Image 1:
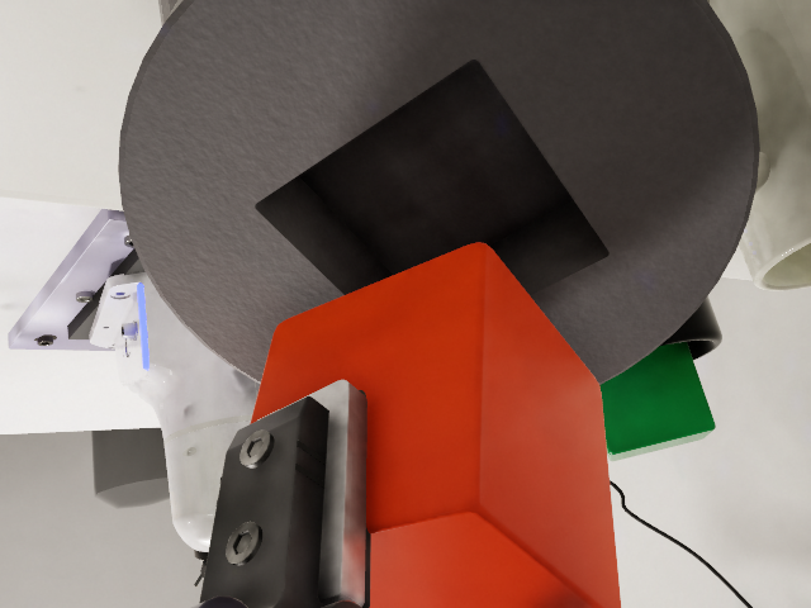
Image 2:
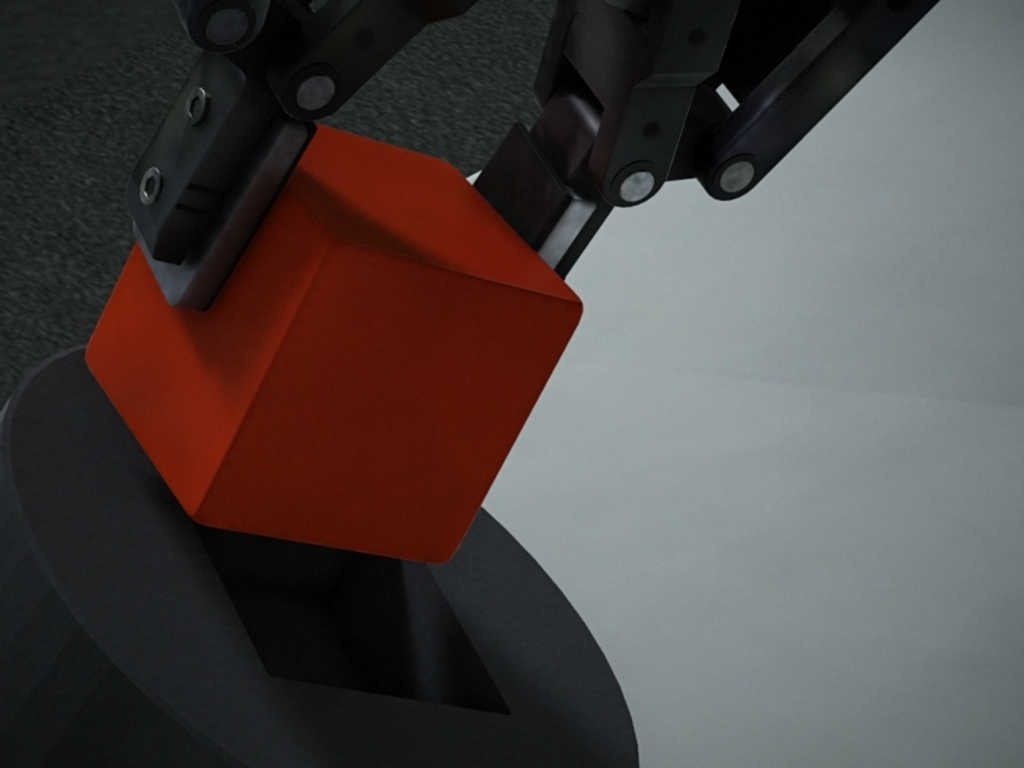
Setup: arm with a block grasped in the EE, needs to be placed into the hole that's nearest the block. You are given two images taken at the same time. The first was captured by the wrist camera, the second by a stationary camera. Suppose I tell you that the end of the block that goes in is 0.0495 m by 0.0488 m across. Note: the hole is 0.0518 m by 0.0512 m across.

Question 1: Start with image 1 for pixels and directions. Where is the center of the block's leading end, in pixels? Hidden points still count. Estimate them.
[441, 353]
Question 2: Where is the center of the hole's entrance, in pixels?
[436, 231]
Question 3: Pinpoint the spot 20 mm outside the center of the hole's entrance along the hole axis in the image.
[440, 297]
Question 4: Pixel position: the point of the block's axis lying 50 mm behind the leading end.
[425, 598]
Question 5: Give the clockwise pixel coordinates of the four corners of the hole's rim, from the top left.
[252, 206], [475, 57], [611, 254], [408, 357]
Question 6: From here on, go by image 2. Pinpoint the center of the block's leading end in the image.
[263, 463]
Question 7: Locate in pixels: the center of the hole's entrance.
[336, 586]
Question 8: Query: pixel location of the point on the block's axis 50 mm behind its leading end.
[398, 199]
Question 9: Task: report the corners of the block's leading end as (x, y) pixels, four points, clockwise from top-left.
[79, 358], [324, 408], [449, 569], [192, 526]
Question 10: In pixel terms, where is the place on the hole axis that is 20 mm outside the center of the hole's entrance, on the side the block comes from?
[401, 498]
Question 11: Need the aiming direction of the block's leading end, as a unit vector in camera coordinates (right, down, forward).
[-0.45, 0.83, 0.32]
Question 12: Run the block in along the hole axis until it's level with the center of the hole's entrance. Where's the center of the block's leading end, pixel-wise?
[223, 519]
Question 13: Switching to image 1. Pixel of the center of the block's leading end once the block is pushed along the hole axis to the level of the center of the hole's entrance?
[439, 312]
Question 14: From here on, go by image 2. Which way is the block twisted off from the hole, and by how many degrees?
Clockwise, 2°
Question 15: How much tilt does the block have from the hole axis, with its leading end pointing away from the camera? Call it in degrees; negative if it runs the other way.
-4
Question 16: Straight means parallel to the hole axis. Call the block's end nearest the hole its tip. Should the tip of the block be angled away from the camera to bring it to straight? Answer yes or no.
yes
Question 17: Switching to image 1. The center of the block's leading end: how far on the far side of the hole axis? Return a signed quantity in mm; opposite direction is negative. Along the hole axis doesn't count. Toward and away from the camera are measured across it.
+21.9
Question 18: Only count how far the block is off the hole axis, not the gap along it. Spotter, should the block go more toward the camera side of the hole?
Yes
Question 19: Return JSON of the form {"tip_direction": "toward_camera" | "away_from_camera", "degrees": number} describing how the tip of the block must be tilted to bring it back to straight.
{"tip_direction": "away_from_camera", "degrees": 7}
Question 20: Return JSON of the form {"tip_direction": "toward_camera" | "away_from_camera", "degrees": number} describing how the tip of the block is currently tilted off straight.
{"tip_direction": "toward_camera", "degrees": 7}
